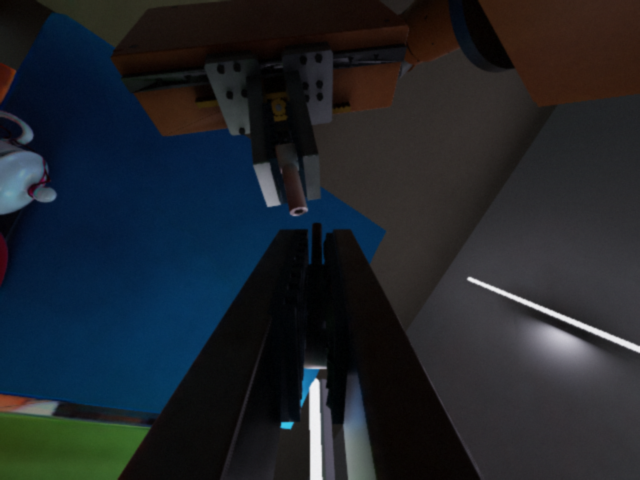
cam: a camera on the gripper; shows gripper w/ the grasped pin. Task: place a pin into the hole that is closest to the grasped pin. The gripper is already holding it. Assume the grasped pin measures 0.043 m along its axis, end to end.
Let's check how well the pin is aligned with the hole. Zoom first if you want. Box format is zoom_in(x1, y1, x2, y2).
zoom_in(250, 170, 380, 300)
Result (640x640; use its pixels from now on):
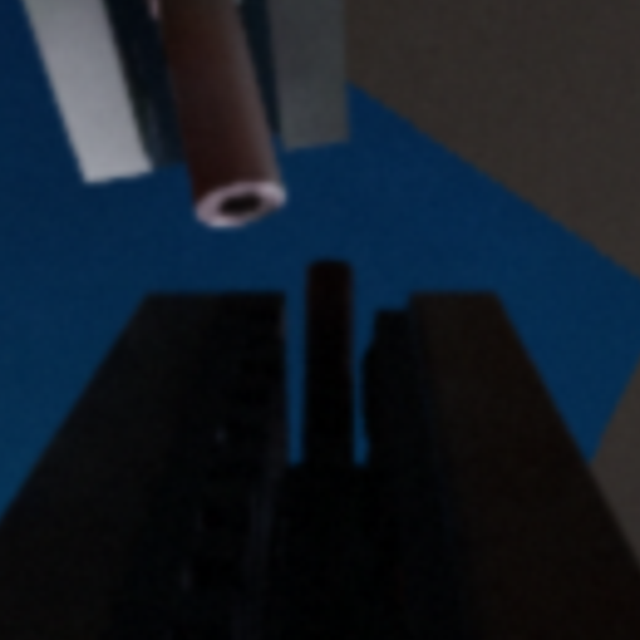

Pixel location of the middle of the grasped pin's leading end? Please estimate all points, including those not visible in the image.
(329, 265)

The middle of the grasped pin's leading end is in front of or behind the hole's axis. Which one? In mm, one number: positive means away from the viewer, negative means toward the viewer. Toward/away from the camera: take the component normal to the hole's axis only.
-0.1

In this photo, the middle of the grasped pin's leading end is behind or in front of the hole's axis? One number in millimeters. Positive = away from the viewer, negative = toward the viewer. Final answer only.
-0.1

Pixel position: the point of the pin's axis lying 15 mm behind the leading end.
(327, 477)

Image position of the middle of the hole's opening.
(240, 203)

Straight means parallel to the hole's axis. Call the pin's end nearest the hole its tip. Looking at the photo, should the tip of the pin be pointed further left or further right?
It should be pointed further left.

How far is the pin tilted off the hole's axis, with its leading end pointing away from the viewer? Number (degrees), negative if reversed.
2

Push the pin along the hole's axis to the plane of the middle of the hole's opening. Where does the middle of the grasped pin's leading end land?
(314, 189)

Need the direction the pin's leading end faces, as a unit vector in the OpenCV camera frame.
[0.00, -0.93, 0.37]

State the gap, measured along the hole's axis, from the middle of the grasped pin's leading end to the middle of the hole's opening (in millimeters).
6.0

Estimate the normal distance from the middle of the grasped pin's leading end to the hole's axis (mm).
5.3
